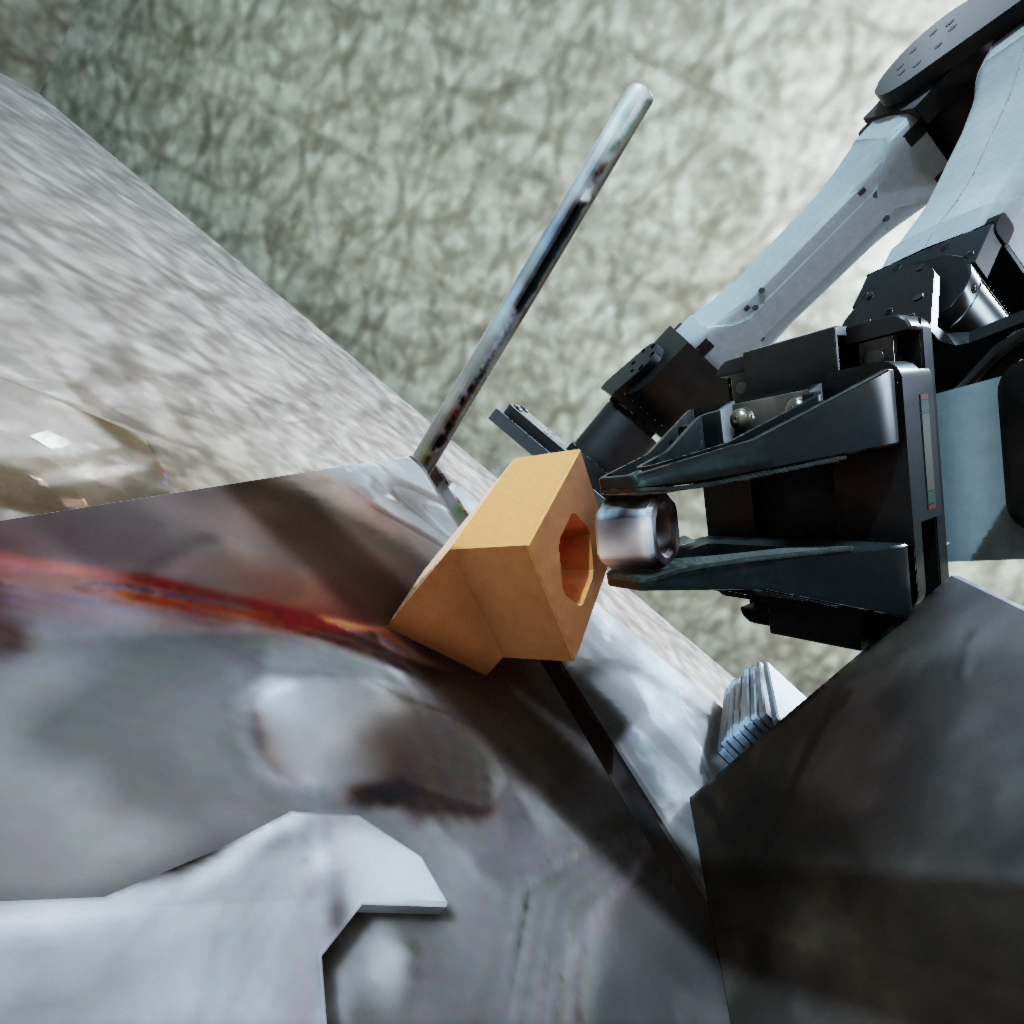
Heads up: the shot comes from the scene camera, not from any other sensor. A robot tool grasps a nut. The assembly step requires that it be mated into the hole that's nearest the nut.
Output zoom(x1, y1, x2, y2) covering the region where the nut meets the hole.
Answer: zoom(490, 450, 740, 700)
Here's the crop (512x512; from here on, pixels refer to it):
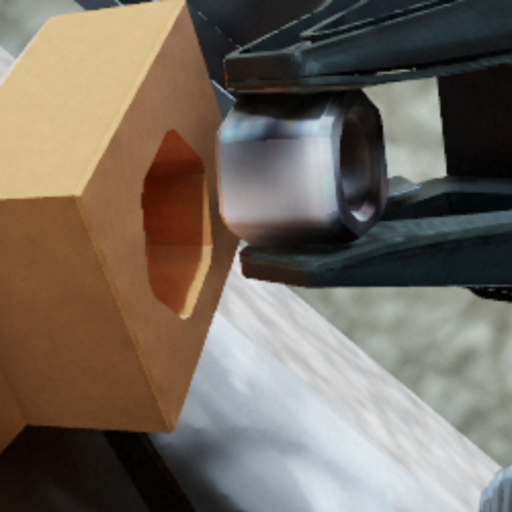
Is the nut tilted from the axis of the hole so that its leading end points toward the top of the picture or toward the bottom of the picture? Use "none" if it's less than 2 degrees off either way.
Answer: none
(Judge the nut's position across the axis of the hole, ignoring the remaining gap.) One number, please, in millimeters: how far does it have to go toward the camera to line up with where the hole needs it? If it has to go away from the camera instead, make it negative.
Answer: +8.0 mm
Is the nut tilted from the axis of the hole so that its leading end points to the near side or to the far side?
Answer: far side
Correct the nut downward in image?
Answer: Yes
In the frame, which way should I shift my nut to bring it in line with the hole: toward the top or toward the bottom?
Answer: bottom
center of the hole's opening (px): (179, 223)
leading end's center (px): (248, 167)
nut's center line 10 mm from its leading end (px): (318, 164)
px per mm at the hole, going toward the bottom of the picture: 7.6
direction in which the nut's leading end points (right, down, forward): [-0.80, 0.07, 0.59]
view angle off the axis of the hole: 68 degrees
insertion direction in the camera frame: [-0.87, 0.08, 0.48]
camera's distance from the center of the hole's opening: 14.6 cm
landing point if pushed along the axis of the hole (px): (198, 171)
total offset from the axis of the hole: 1.06 cm
